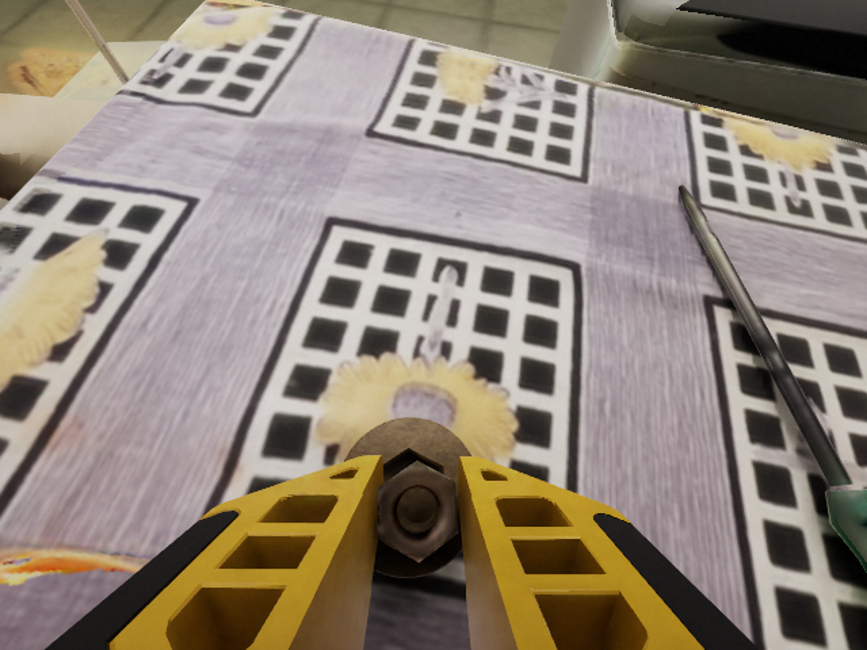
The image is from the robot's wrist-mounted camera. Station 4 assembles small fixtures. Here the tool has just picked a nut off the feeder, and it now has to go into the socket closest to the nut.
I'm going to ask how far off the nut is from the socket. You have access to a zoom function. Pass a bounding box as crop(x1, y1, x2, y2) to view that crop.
crop(350, 420, 540, 610)
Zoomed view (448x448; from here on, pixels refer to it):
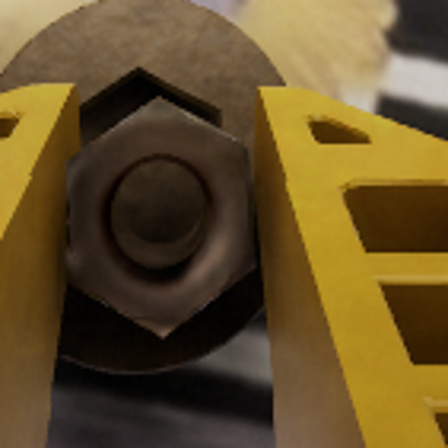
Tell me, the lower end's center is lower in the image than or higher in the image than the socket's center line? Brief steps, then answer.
Lower end at (161, 196), socket at (139, 167)
Gap along the axis ≈ 2.4 mm
Pushed straight in, it lands at (161, 196)
Its miss has a component of 28.9 px toward the bottom of the picture
Scale that way ≈ 9.68 px/mm
Offset = 28.9 / 9.68 = 3.0 mm
So: Lower
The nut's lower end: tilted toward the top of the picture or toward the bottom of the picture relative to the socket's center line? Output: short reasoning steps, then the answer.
Lower end at (161, 196)
10 mm back along its center line: (159, 210)
If it were straight, that would be at (163, 197)
The difference has a component of 13.3 px toward the bottom of the picture
At about 11.13 px/mm, that's 13.3 / 11.13 = 1.2 mm
Its top leans asin(1.2 / 10) = 7° that way, so its lower end points toward the top of the picture
So: Up
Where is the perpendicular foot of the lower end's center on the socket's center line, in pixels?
(139, 167)
